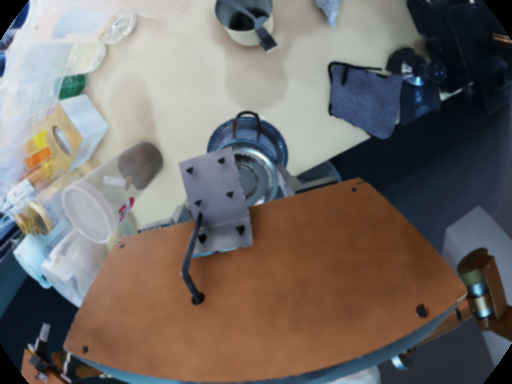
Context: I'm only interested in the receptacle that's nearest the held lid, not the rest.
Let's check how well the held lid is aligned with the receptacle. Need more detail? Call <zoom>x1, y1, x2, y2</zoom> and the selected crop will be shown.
<zoom>170, 100, 300, 230</zoom>
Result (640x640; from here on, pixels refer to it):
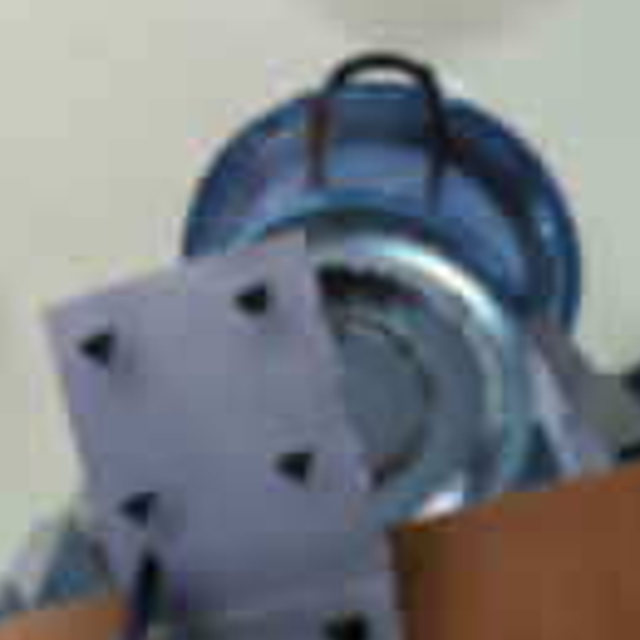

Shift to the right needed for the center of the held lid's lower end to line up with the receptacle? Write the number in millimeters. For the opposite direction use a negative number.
2

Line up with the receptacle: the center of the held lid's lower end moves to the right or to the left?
right

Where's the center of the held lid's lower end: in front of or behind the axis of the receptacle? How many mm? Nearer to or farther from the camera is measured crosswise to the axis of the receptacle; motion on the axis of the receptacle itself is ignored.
behind, 4 mm

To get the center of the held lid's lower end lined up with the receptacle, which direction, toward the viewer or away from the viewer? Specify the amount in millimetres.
toward, 4 mm

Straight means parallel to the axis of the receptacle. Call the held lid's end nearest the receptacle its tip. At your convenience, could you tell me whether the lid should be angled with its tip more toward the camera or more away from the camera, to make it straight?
Toward

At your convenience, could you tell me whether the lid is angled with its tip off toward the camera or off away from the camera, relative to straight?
Away

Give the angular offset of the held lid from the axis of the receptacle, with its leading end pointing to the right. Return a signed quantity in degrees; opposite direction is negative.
-7

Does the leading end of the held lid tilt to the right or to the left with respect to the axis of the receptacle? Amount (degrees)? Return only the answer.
left, 7°

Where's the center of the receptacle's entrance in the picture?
(354, 366)

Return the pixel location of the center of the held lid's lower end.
(333, 401)

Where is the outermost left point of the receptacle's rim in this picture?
(192, 322)

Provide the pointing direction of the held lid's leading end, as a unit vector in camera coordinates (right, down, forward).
[-0.07, -0.49, 0.87]

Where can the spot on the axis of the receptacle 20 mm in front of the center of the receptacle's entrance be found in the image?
(340, 417)

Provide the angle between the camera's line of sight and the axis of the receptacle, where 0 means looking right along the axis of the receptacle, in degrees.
27°

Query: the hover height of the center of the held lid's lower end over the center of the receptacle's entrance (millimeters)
8 mm

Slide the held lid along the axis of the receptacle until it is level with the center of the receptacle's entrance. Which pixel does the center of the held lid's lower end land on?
(338, 383)
